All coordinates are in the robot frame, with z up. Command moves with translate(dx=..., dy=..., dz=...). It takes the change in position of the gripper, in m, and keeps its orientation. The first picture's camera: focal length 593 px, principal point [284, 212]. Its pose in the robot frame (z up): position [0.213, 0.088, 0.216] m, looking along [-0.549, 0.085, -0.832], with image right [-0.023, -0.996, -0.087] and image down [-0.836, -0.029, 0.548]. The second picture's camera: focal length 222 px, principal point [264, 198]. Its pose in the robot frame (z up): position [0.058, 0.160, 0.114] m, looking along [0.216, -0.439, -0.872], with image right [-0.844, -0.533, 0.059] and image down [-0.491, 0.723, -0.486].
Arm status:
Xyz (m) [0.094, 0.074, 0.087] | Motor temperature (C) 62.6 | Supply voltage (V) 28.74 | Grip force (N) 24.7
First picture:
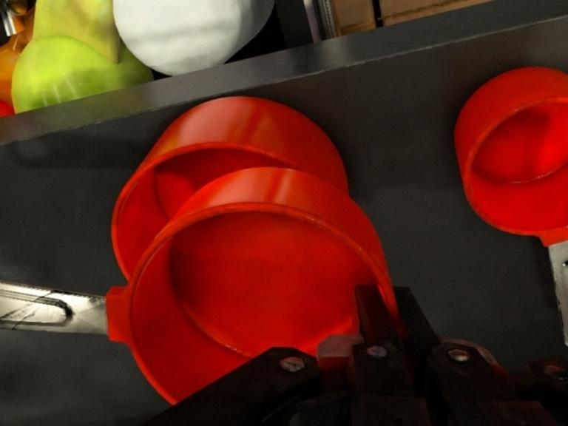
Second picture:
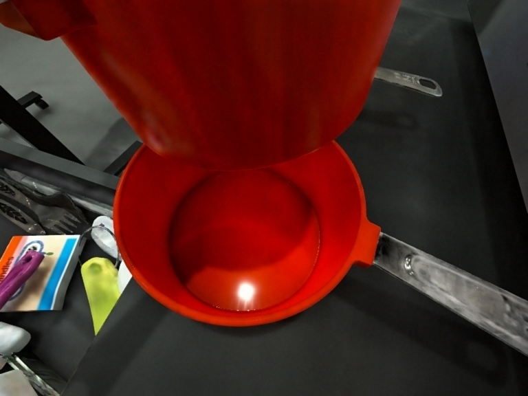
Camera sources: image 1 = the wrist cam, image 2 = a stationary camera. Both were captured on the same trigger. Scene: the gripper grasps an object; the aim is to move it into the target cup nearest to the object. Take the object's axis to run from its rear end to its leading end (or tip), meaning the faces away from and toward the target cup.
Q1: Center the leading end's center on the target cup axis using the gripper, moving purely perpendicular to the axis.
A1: translate(dx=-0.011, dy=0.018, dz=0.000)
